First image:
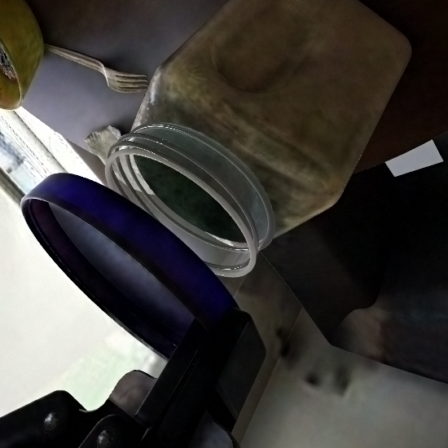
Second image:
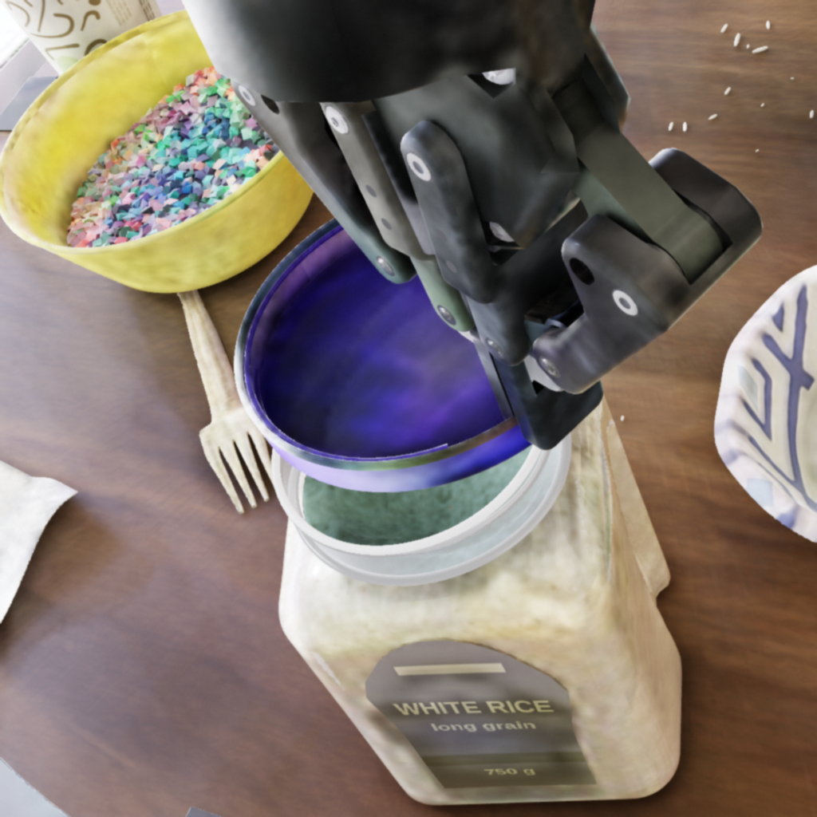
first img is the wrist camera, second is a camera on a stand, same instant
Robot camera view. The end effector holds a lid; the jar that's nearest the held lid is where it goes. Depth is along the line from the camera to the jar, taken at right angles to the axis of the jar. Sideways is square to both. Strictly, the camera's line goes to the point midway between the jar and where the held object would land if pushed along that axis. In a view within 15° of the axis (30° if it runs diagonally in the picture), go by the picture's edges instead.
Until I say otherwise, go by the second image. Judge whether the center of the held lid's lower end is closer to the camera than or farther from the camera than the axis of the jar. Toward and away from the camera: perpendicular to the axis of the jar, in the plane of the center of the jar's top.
closer

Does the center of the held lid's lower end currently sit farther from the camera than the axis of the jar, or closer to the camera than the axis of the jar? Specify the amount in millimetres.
7.7 mm closer
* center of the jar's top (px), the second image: (405, 427)
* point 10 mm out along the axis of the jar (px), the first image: (160, 234)
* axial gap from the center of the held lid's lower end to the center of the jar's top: 33.2 mm
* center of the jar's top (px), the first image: (172, 218)
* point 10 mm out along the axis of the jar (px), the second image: (394, 406)
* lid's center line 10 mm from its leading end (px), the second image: (419, 317)

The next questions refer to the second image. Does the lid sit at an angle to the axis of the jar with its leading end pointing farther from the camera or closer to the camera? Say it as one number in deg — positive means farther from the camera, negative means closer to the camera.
-1
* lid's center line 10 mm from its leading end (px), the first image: (121, 286)
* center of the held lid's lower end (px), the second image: (431, 342)
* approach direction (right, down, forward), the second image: [0.33, 0.60, 0.73]
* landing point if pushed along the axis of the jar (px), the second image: (468, 417)
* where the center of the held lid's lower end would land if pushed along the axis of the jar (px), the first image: (183, 204)
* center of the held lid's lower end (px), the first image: (137, 265)
